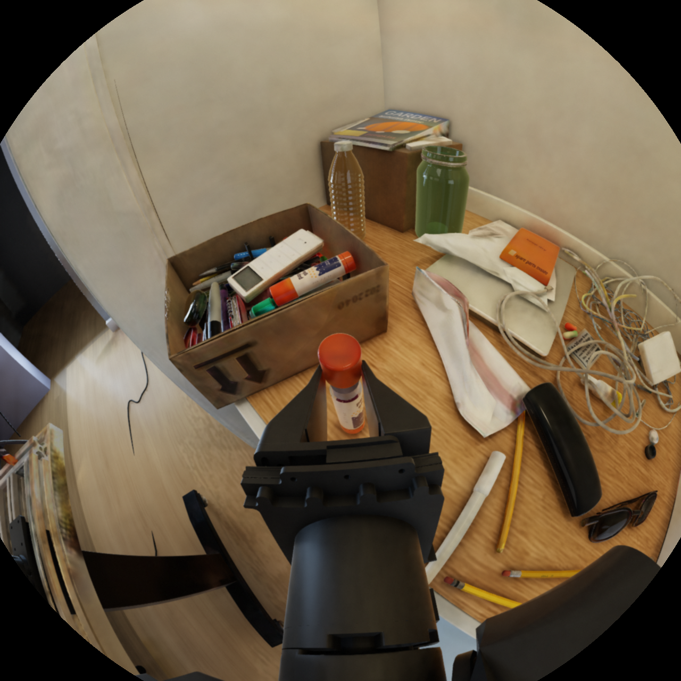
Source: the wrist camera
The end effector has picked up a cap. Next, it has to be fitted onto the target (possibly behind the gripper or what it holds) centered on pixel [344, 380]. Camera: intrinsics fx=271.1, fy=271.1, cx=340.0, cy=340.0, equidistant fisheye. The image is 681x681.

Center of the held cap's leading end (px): (342,370)
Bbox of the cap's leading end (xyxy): [323, 353, 362, 388]
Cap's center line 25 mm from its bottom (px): (340,352)
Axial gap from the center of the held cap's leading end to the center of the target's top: 18 mm
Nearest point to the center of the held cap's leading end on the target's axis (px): (342,368)
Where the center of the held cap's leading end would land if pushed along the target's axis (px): (344,383)

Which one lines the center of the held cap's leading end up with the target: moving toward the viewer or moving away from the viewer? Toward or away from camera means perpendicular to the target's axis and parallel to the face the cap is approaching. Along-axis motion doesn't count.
Away

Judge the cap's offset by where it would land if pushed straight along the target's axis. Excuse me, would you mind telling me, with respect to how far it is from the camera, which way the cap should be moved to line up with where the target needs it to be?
Farther from the camera

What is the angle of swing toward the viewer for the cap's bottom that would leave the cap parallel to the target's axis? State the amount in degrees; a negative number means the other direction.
5.7

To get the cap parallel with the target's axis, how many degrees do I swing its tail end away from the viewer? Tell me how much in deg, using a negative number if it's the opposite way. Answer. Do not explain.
5.7
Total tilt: 5.7°
